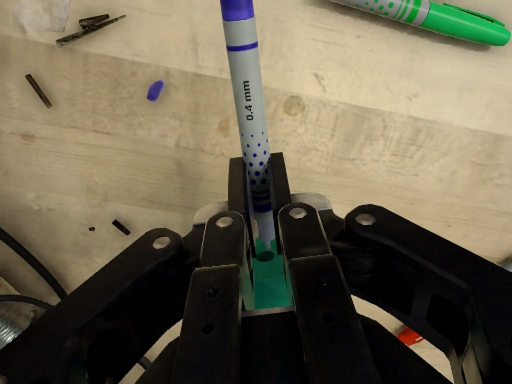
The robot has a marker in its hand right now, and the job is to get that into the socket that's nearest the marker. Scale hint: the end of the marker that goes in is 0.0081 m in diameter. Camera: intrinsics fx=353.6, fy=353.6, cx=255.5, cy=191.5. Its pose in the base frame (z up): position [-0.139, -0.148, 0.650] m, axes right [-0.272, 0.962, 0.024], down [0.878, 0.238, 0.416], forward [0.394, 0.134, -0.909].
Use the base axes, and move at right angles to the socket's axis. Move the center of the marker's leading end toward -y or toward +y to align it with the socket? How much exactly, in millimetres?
1.9 mm -y
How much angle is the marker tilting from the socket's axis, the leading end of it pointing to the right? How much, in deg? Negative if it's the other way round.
+1.2
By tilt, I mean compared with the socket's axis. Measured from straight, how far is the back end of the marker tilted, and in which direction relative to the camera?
8.4°, toward the camera
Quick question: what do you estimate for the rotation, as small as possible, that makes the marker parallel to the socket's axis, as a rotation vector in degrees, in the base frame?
[3, -8, -1]
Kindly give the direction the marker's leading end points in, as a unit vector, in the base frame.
[0.91, 0.38, -0.15]
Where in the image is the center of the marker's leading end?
(268, 249)
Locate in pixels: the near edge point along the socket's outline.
(265, 261)
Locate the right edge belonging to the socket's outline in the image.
(274, 255)
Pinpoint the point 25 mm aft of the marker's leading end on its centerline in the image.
(263, 206)
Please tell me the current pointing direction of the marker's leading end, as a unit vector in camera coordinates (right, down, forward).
[0.11, 0.83, 0.54]
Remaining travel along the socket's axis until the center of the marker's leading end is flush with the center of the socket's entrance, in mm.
3.7 mm
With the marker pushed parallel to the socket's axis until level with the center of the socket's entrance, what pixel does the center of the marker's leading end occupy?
(269, 255)
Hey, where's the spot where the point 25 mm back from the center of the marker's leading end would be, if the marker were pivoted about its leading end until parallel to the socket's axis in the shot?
(263, 201)
